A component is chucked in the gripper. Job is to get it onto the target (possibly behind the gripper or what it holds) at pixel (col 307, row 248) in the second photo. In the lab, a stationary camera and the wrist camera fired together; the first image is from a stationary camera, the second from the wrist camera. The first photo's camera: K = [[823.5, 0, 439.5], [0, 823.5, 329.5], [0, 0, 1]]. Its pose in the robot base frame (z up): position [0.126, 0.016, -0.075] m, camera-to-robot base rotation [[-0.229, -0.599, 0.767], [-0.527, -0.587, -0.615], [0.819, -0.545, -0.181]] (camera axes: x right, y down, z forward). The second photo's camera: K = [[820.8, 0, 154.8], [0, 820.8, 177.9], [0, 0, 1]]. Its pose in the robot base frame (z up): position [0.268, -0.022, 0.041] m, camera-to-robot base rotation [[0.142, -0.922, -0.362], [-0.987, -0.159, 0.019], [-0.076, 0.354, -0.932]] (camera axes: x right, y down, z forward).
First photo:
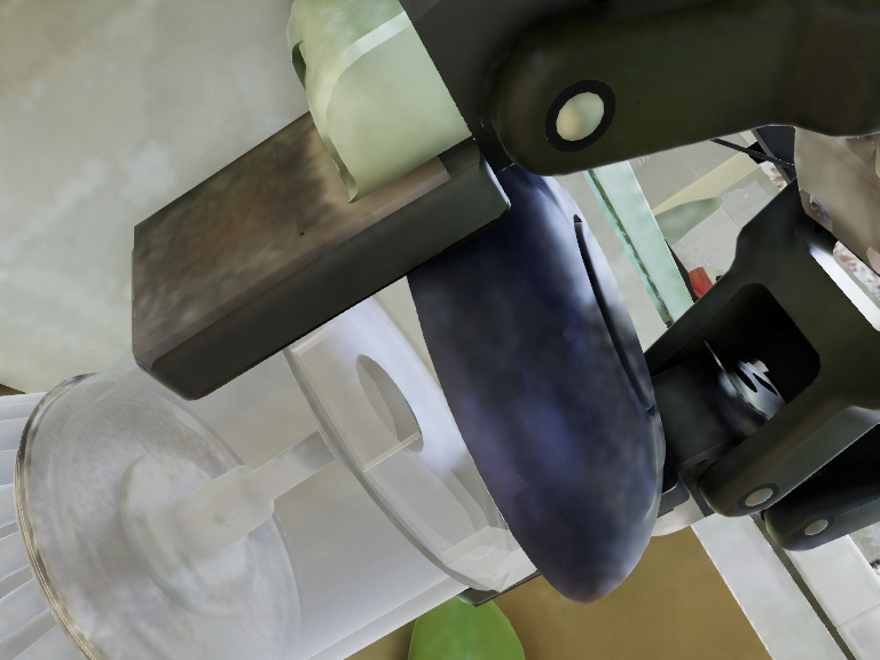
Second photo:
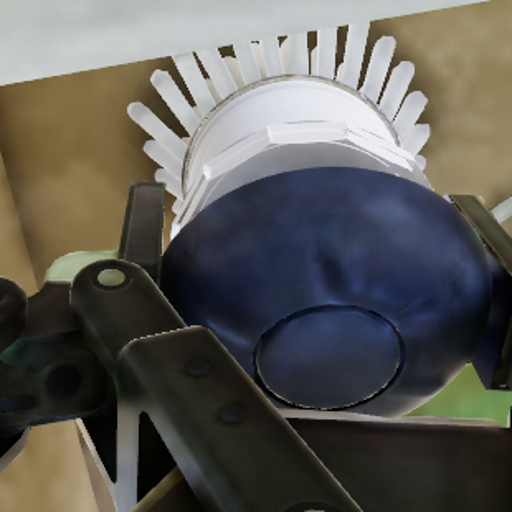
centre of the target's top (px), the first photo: (394,400)
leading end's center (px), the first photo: (506,354)
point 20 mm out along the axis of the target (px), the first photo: (527,313)
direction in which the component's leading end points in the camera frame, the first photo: [-0.89, 0.34, 0.30]
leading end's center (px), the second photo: (316,303)
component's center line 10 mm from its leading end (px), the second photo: (325,344)
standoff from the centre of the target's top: 15.3 mm
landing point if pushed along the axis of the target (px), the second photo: (308,264)
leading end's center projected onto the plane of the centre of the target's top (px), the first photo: (403,421)
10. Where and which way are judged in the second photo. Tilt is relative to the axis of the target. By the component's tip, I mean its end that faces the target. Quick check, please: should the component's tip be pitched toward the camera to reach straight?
No
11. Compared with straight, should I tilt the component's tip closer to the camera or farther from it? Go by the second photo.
Farther from the camera.
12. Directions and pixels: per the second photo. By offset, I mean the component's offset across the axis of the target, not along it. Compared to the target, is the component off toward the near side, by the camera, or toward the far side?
Toward the far side, 3.4 mm.
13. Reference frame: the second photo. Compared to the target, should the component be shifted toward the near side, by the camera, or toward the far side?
Toward the near side, 3.4 mm.
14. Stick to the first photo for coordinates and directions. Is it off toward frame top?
No
